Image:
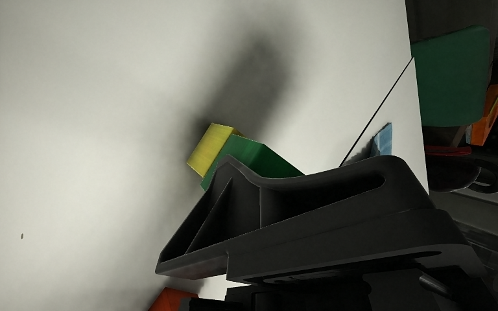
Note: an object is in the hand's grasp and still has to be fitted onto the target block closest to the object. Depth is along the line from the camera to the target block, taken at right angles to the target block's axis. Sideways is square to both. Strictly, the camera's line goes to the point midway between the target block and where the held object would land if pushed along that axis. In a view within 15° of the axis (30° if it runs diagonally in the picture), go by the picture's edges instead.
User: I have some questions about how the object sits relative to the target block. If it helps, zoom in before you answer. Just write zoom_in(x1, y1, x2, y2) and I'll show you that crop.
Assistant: zoom_in(140, 80, 290, 230)
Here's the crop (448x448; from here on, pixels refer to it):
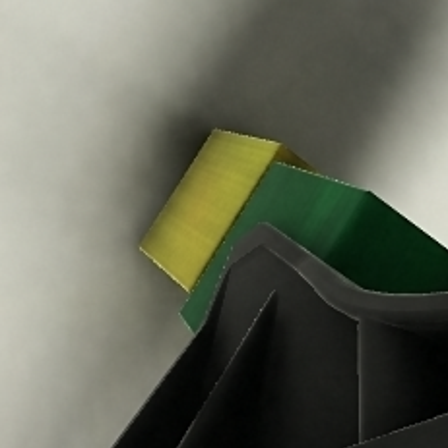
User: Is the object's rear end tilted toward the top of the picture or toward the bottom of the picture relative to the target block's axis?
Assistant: down
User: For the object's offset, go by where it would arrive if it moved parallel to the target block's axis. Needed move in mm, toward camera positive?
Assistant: -1.4 mm
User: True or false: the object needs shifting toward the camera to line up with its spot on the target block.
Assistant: False
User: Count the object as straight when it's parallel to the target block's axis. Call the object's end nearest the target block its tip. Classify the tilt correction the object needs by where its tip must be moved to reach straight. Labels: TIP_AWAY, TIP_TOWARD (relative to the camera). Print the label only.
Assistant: TIP_TOWARD
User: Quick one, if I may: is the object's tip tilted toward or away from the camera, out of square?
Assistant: Away
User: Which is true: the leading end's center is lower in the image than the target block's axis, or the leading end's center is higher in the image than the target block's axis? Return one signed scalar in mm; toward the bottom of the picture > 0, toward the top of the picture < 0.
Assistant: 5.8
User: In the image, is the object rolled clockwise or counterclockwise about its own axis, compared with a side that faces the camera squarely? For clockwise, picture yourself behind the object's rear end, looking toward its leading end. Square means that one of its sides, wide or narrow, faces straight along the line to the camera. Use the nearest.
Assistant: counterclockwise
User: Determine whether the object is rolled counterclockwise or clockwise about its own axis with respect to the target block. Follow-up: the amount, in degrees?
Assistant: counterclockwise, 1.0°
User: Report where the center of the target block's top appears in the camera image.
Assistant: (296, 255)
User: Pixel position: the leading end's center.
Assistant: (293, 274)
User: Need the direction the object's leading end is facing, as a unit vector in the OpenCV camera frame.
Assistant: [-0.47, -0.22, 0.85]
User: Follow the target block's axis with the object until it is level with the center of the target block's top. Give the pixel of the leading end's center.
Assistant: (284, 269)
